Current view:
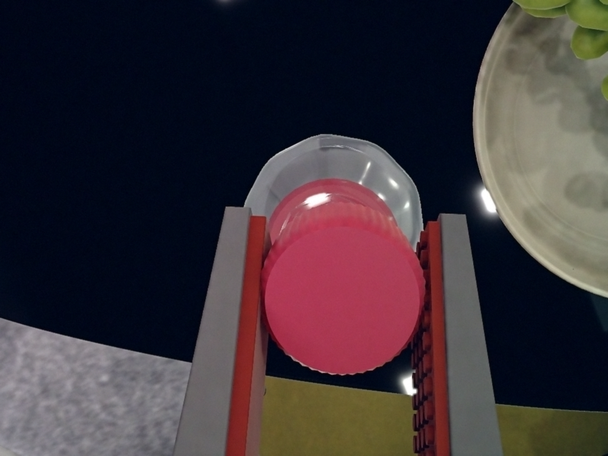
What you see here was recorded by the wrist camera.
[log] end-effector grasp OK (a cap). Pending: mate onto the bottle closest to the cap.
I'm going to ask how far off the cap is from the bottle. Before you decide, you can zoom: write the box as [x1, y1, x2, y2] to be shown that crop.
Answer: [290, 150, 540, 400]
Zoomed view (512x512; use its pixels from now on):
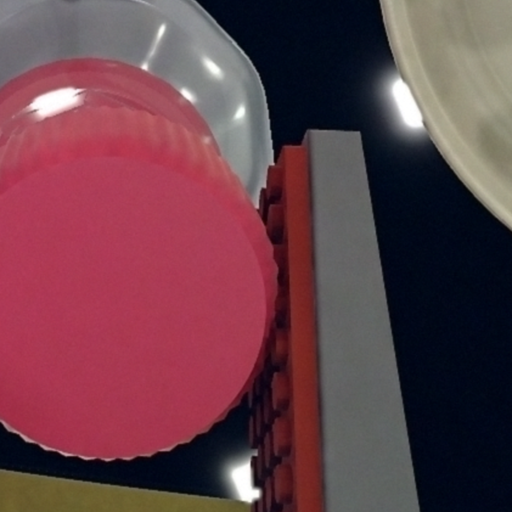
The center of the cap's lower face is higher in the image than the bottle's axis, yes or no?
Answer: No
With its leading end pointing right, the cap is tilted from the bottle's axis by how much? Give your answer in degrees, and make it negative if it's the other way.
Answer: 0
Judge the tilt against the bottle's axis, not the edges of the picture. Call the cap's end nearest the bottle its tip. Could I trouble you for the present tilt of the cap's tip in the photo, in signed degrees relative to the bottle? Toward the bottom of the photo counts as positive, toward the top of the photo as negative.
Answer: -7°
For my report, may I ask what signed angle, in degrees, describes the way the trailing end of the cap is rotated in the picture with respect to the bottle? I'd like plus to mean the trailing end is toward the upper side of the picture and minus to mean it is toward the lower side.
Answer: -7°
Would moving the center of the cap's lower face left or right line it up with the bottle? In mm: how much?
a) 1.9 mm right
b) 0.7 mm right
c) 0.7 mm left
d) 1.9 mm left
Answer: d
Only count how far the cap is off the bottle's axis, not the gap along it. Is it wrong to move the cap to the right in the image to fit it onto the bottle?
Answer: Yes
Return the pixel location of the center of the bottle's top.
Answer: (86, 215)
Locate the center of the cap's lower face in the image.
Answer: (105, 258)
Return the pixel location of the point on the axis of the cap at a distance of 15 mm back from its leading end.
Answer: (106, 307)
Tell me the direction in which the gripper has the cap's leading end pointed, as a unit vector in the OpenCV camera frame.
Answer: [0.06, -0.20, 0.98]
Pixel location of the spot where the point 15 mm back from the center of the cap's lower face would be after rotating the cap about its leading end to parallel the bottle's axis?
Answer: (107, 285)
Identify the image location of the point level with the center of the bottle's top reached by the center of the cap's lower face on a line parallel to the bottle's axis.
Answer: (105, 253)
